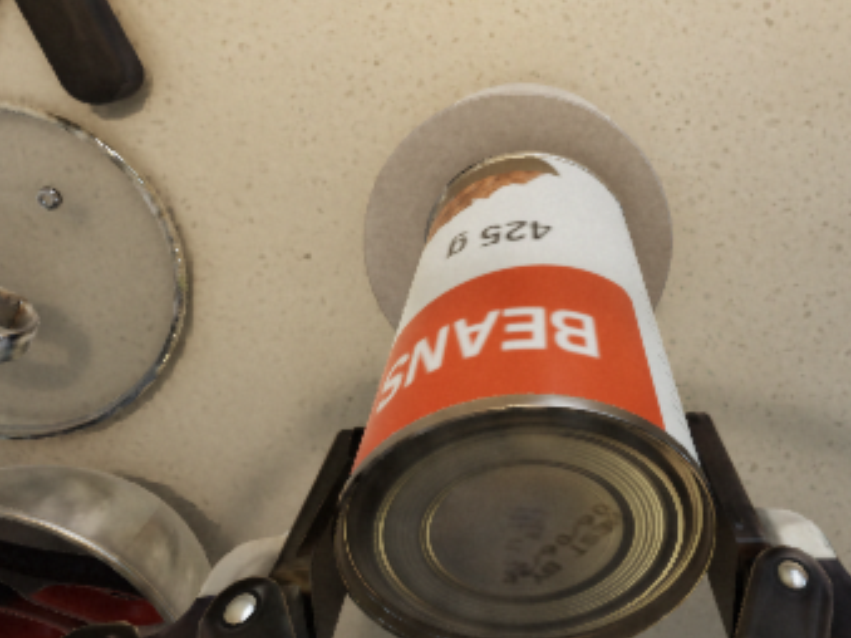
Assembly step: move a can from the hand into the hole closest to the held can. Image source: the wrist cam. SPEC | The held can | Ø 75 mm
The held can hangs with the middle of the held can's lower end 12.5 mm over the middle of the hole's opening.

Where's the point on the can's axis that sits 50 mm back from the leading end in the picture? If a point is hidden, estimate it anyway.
(529, 333)
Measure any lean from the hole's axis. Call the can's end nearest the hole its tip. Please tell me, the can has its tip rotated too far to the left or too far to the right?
Too far to the left.
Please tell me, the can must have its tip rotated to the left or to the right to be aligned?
To the right.
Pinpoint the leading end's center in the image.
(529, 242)
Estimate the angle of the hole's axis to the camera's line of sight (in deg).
19°
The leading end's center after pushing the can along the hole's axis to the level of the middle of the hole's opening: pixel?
(530, 232)
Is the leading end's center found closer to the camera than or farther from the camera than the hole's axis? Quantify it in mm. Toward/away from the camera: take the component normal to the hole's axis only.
closer, 6.3 mm
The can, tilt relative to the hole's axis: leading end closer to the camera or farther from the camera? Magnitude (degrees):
closer, 13°
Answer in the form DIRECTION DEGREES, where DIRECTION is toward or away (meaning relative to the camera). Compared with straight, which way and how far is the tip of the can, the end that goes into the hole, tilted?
toward 13
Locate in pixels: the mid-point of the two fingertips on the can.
(528, 424)
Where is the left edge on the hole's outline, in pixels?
(424, 238)
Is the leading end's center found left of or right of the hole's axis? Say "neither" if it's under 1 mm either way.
right
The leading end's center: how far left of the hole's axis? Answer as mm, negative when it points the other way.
-3.8
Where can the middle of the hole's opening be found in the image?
(519, 246)
